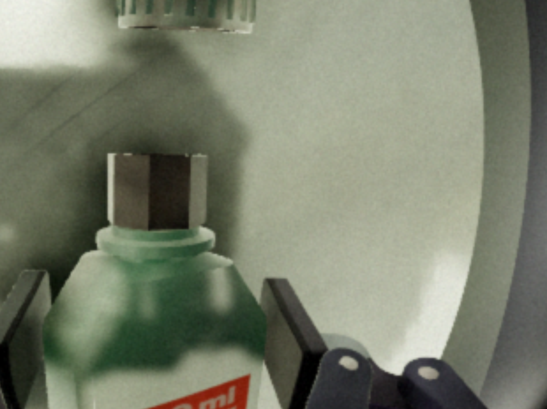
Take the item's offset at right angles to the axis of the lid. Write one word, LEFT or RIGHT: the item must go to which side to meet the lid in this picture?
RIGHT

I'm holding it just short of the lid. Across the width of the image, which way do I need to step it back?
To the right.

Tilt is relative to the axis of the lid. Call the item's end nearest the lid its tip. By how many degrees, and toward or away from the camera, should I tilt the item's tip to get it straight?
14 degrees, toward the camera.

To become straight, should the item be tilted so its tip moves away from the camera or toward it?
It should be tilted so its tip moves toward the camera.

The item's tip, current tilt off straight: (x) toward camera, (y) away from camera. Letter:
y
